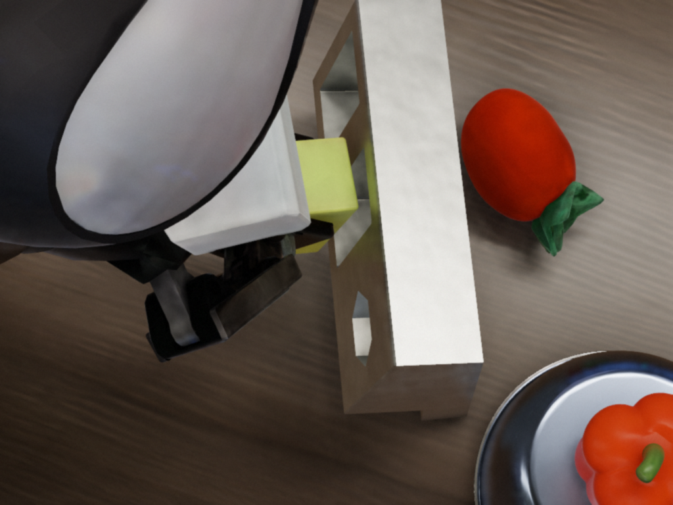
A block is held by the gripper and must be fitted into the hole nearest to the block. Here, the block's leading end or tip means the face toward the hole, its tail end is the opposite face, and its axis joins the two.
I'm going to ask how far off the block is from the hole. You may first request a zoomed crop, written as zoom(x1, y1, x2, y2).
zoom(170, 60, 460, 350)
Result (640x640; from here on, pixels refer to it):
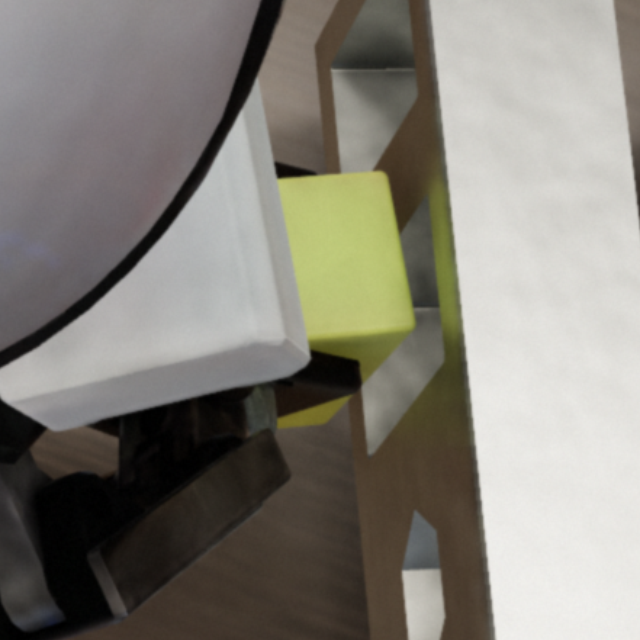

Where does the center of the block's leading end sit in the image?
(358, 301)

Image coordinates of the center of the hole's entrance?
(397, 331)

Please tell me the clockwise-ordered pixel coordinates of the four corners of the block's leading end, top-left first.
(388, 168), (419, 329), (330, 425), (302, 275)

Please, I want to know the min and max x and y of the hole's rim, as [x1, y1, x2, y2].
[353, 192, 445, 461]

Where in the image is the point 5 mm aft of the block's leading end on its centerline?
(331, 303)

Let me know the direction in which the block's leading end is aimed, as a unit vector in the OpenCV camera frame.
[0.95, -0.10, 0.30]

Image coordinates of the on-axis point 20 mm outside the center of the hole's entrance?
(288, 333)

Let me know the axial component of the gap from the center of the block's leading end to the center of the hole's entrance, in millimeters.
5.3 mm

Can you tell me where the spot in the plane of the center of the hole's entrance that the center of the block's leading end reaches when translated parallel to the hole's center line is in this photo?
(386, 300)

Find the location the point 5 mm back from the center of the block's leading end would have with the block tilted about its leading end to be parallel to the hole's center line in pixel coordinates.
(331, 301)

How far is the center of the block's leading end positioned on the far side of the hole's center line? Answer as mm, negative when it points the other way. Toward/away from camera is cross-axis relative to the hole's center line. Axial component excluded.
7.7

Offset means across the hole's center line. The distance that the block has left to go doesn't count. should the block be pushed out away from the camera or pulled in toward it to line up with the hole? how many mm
pulled in toward the camera, 7.7 mm

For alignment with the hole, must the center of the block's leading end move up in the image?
no

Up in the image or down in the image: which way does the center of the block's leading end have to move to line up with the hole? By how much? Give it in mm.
down, 5.6 mm

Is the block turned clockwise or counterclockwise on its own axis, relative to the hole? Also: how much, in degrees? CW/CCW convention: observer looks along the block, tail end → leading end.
clockwise, 1°

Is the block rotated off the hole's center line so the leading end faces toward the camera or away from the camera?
away

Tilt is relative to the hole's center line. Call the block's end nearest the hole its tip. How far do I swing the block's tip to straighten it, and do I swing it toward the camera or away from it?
4°, toward the camera

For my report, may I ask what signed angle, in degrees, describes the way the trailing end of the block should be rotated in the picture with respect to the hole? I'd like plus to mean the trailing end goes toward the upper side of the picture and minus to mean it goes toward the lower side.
+4°
